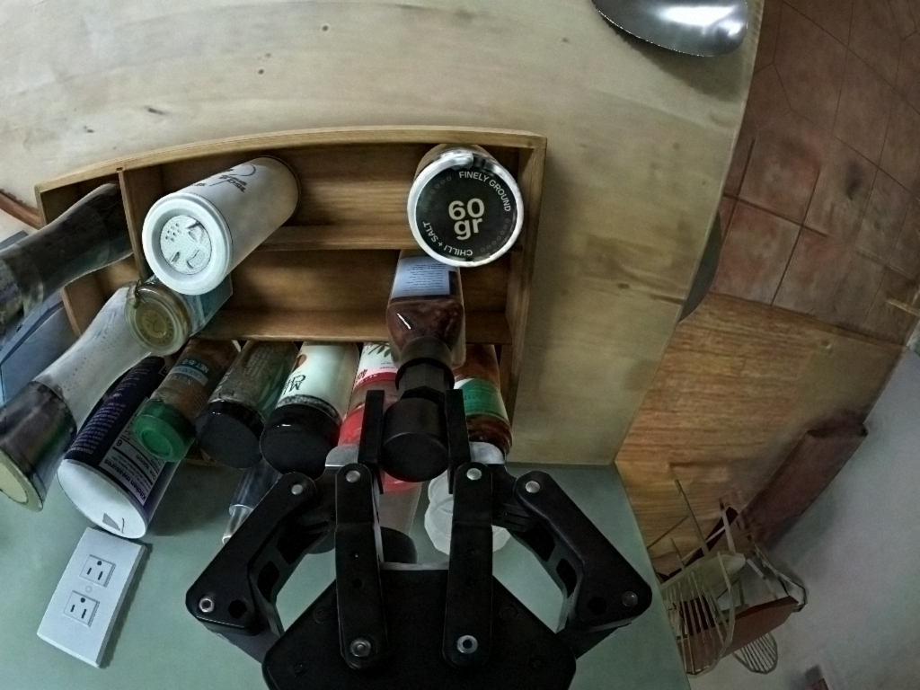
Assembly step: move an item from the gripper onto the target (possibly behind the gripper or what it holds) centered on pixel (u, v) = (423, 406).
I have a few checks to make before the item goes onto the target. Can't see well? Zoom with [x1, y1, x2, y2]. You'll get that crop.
[330, 360, 460, 490]
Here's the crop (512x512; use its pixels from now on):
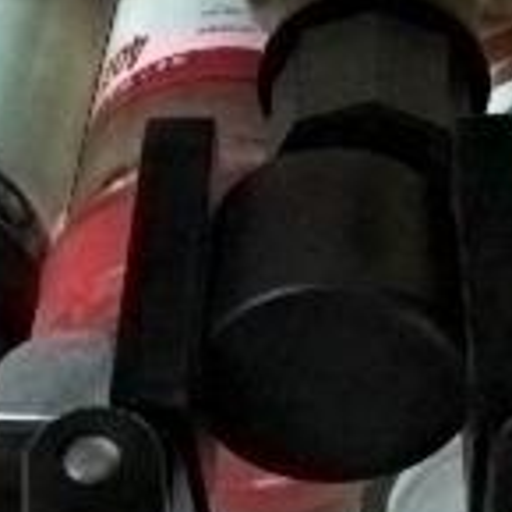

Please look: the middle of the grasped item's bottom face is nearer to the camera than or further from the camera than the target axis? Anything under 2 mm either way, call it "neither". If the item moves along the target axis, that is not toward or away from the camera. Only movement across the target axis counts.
Further

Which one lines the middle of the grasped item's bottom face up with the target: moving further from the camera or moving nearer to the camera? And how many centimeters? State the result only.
Nearer, 0.41 cm

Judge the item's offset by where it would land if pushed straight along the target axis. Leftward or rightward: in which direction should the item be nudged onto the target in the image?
Rightward

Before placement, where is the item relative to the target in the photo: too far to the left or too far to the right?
It's too far to the left.
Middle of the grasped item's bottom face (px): (335, 249)
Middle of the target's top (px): (367, 184)
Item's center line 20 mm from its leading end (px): (335, 391)
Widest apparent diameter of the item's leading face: 255 px
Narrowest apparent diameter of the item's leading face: 194 px
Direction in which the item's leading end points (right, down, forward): [-0.08, -0.51, 0.86]
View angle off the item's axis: 41°
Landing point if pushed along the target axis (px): (336, 213)
